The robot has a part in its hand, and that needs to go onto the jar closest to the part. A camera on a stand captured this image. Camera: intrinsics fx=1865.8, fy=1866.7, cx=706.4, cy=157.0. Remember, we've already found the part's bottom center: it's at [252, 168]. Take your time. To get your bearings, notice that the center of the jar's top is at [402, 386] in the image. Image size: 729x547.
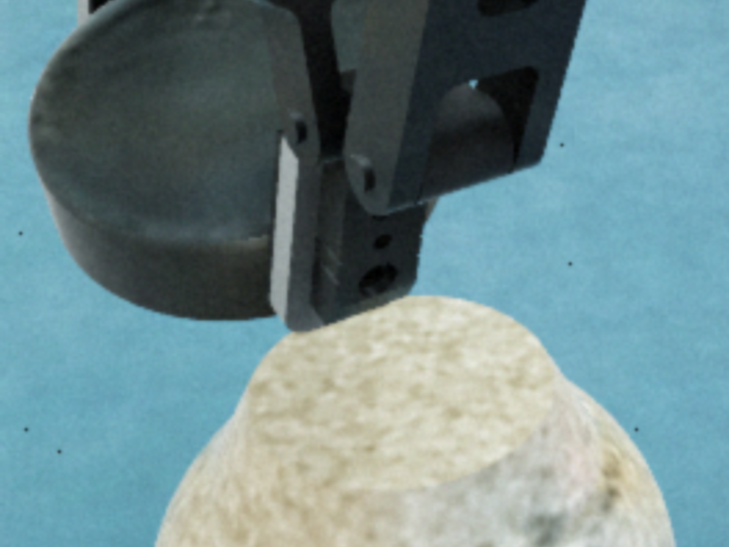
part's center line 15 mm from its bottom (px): [238, 106]
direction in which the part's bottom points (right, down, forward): [-0.03, 0.68, 0.74]
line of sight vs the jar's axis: 51°
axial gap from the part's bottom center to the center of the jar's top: 41 mm
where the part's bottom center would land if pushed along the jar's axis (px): [276, 359]
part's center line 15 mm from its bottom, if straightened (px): [242, 92]

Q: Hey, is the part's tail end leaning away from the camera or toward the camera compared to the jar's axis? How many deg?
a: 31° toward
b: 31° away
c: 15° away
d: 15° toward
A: d

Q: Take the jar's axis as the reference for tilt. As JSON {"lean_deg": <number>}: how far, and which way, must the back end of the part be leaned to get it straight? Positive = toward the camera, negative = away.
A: {"lean_deg": -15}

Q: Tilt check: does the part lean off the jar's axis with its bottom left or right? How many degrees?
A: right, 3°

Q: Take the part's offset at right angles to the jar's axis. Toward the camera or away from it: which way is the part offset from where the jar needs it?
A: Away

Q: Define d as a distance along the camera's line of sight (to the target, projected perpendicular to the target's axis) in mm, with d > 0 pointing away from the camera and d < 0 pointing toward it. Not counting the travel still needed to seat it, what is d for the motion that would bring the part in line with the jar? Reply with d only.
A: -12

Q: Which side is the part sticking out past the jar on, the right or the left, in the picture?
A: left

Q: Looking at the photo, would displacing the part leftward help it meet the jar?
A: No
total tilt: 15°
